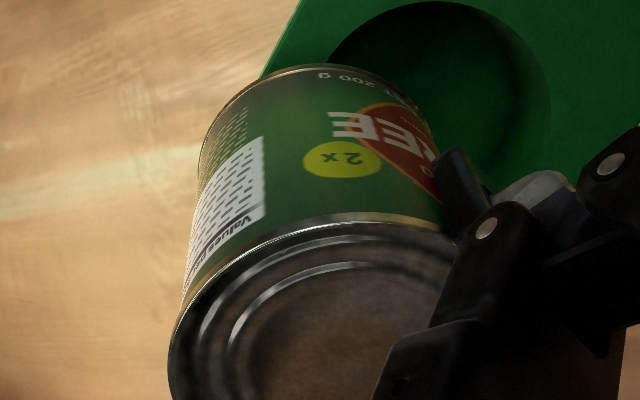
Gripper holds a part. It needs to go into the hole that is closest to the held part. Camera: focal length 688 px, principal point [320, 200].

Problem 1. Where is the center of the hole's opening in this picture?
[428, 127]
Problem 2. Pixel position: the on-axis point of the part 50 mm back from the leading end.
[337, 287]
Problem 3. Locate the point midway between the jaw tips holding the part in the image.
[346, 267]
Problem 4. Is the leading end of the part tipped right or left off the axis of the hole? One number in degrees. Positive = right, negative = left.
0
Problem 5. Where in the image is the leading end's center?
[318, 176]
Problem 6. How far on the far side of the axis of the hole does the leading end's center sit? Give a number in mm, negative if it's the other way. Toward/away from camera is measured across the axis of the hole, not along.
1
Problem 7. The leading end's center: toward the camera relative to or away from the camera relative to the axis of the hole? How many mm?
away, 1 mm
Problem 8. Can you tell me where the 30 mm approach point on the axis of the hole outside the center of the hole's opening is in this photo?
[448, 156]
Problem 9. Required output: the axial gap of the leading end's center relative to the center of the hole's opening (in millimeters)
8 mm
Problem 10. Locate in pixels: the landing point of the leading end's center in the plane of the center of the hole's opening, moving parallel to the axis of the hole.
[318, 168]
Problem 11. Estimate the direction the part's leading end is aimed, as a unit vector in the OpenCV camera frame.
[-0.08, -0.51, 0.85]
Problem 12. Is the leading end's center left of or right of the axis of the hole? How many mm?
left, 34 mm
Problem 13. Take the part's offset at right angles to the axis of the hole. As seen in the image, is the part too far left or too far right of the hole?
Too far left
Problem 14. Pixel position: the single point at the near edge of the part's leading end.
[278, 69]
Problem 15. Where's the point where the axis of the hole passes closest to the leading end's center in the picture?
[433, 134]
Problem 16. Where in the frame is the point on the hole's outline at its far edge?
[459, 235]
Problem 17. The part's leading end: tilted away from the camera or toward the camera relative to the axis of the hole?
toward
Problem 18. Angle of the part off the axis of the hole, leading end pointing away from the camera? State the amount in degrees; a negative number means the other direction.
-12
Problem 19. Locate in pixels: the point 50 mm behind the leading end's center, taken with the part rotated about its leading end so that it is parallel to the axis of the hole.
[320, 248]
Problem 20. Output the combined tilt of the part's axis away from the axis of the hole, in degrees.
12°
